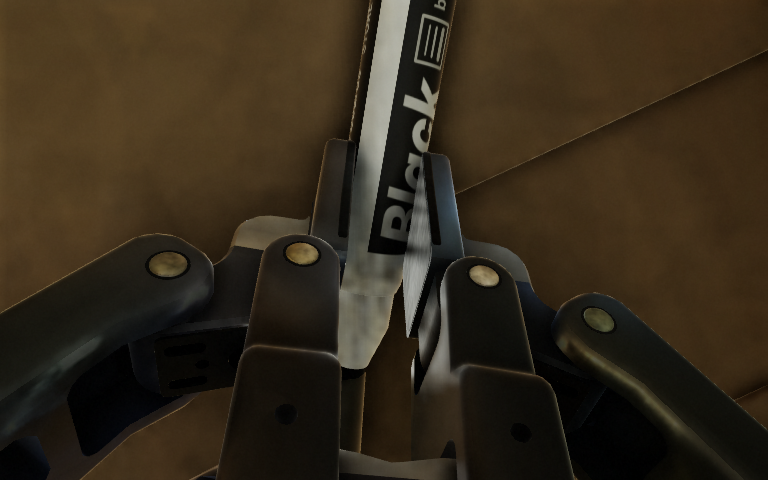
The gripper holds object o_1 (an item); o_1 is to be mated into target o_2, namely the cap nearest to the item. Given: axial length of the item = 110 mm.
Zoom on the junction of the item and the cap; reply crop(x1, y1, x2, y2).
crop(220, 160, 530, 470)
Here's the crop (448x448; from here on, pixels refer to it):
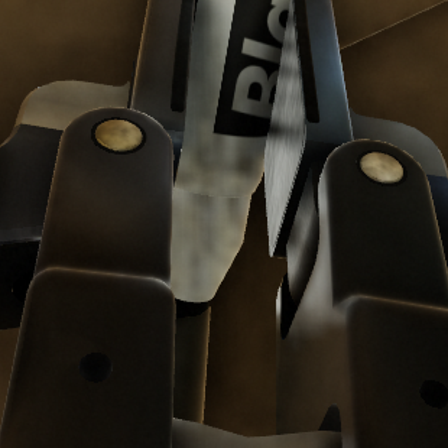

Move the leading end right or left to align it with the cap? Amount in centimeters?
0.4 cm left

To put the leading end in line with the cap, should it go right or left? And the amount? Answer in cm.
0.4 cm left

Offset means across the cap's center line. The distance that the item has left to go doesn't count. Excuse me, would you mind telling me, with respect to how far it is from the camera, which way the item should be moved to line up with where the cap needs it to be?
Farther from the camera

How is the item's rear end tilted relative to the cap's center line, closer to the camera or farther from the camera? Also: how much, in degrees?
1° closer

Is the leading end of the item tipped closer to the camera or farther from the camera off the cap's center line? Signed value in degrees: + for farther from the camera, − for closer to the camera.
1

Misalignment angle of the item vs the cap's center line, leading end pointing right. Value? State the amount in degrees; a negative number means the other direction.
-1

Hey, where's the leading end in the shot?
[189, 291]

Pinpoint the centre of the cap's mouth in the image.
[165, 300]

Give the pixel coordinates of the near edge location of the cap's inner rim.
[162, 318]

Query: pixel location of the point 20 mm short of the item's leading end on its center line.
[209, 175]

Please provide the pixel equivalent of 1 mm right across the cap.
6.0

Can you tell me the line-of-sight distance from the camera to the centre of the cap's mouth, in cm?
14.0 cm

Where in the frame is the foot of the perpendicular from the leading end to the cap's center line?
[168, 282]

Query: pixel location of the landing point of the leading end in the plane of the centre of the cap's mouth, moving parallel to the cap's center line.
[186, 310]

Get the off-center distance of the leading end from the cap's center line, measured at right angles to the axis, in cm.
0.5
